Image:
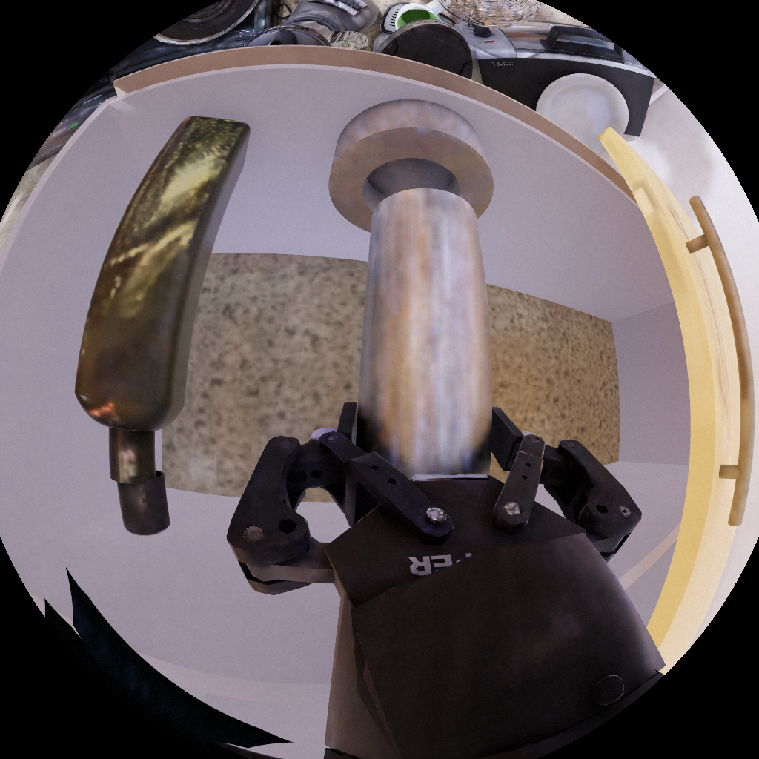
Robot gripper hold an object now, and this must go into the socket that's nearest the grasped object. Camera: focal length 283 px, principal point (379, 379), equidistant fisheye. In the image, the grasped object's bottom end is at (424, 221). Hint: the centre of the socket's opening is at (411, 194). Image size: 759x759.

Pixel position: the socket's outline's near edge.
(408, 157)
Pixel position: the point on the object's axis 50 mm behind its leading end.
(426, 286)
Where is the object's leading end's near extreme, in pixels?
(423, 187)
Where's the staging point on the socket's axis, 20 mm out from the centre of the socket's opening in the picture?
(412, 213)
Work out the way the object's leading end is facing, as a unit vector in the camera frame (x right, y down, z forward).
[0.03, -1.00, 0.07]
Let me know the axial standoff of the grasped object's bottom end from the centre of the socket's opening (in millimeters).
34 mm
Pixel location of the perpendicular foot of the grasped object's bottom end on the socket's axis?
(412, 227)
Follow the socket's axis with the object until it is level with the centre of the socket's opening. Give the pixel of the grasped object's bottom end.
(422, 188)
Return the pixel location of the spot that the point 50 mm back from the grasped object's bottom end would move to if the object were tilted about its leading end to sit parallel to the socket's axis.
(427, 284)
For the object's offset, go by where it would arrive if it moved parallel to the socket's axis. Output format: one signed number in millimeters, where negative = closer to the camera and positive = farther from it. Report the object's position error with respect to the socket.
-6
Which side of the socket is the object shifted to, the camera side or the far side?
The camera side, 6 mm.
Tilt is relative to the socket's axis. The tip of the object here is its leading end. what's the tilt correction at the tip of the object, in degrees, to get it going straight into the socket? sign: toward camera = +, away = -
-4°
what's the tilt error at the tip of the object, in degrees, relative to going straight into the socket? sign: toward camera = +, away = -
+4°
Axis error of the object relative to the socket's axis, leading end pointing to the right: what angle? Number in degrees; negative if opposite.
1
